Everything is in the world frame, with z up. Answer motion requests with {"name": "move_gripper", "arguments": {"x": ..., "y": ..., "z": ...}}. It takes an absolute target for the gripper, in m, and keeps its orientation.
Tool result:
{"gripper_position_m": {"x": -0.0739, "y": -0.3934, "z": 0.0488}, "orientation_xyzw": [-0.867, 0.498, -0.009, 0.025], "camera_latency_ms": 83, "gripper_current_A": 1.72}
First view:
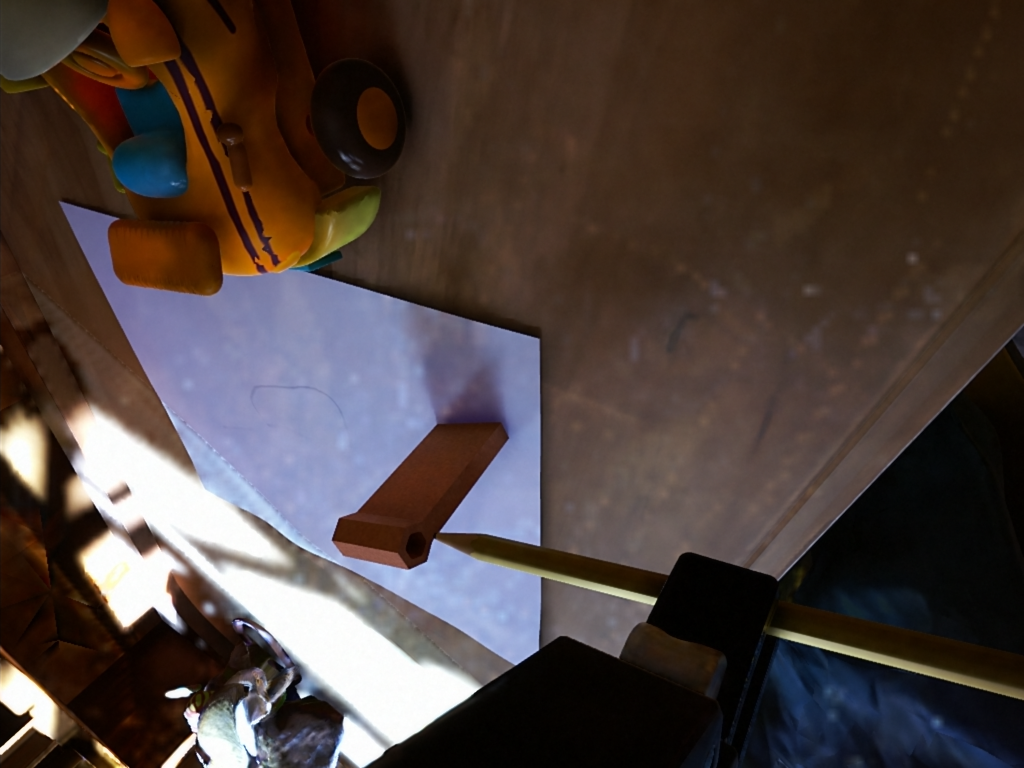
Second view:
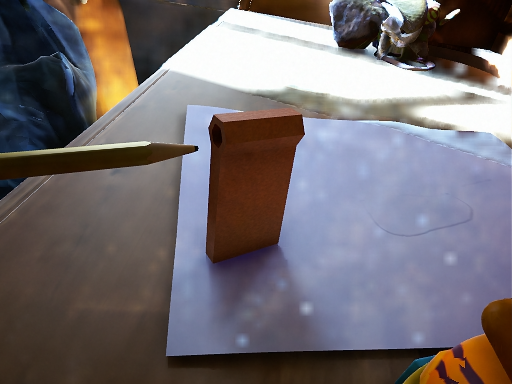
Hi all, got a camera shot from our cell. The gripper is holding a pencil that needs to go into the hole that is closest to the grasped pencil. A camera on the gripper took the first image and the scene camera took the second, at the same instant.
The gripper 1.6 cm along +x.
{"name": "move_gripper", "arguments": {"x": -0.0579, "y": -0.3934, "z": 0.0488}}
